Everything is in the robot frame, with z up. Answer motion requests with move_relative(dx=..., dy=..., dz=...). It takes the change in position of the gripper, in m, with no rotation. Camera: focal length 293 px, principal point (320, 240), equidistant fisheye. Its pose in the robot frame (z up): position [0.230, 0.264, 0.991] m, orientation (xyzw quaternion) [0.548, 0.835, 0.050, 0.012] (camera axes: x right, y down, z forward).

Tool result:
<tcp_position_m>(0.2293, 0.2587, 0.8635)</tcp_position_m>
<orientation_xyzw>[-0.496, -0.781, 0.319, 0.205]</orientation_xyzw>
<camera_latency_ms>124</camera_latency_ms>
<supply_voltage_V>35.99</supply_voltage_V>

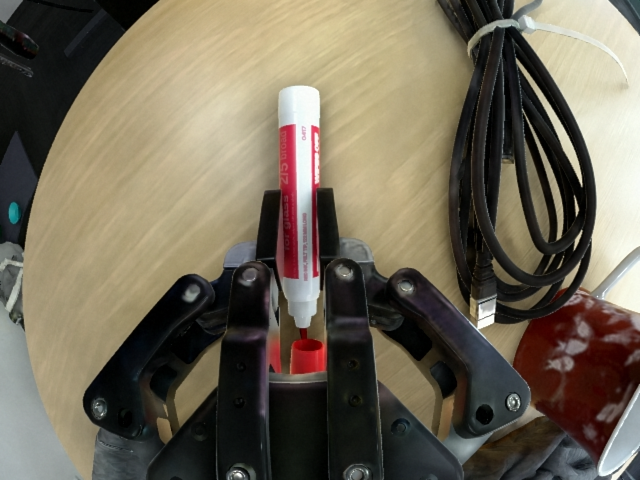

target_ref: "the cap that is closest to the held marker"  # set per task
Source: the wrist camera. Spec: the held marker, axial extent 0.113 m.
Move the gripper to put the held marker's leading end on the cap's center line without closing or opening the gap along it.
move_relative(dx=-0.0008, dy=0.0017, dz=-0.0021)
